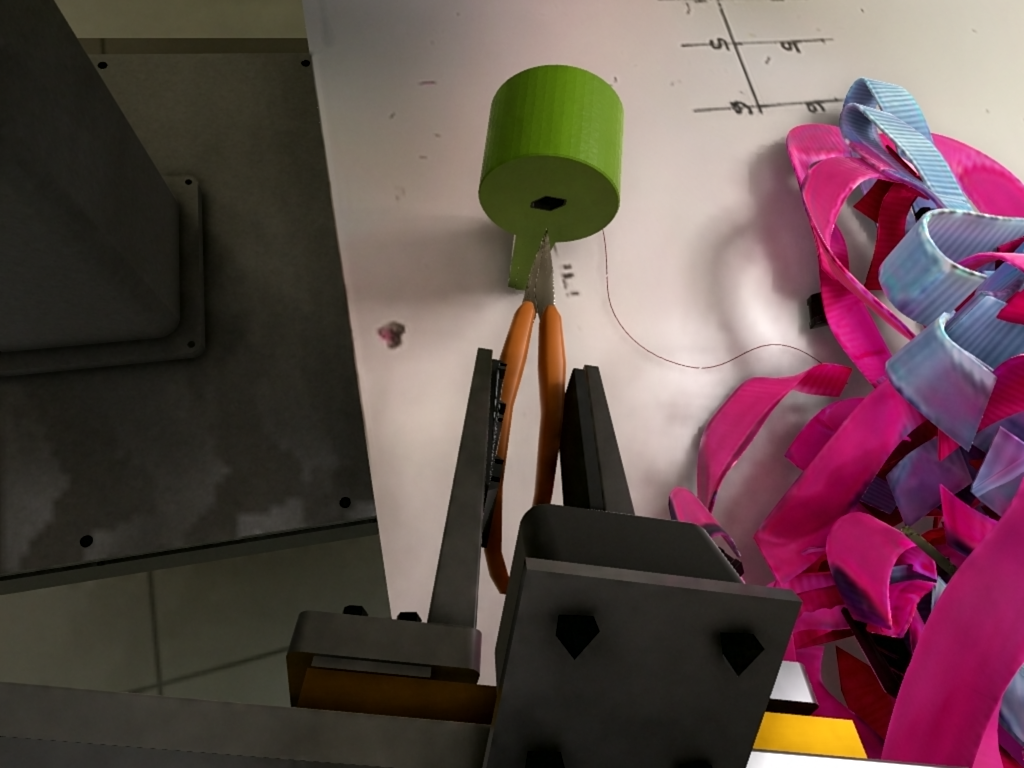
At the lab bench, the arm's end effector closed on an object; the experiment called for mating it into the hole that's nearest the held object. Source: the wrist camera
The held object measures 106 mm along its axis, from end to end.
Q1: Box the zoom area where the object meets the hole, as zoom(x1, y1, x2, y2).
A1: zoom(480, 190, 630, 340)
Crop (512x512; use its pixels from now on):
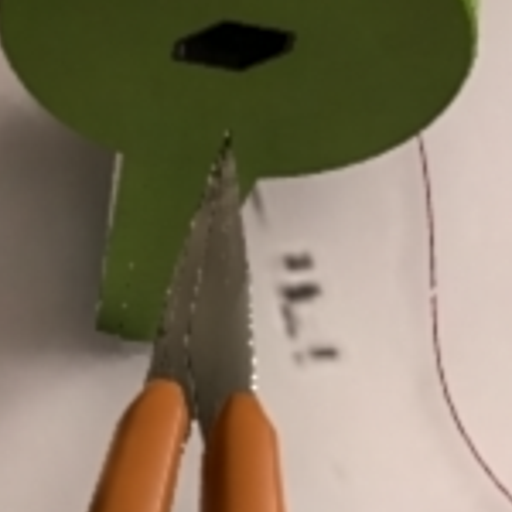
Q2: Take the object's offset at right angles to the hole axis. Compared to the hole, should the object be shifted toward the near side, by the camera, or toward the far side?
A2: Toward the far side, 3.2 mm.
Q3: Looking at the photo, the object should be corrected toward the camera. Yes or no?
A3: No
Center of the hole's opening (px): (233, 46)
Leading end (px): (226, 134)
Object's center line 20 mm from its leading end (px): (206, 334)
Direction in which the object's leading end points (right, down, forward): [0.11, -0.94, 0.32]
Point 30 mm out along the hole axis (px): (204, 332)
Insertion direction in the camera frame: [0.10, -0.94, 0.33]
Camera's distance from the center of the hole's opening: 20.0 cm
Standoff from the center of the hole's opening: 11.8 mm
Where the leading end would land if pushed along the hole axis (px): (237, 24)
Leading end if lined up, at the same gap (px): (222, 155)
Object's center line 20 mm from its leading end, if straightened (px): (207, 332)
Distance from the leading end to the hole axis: 3.2 mm
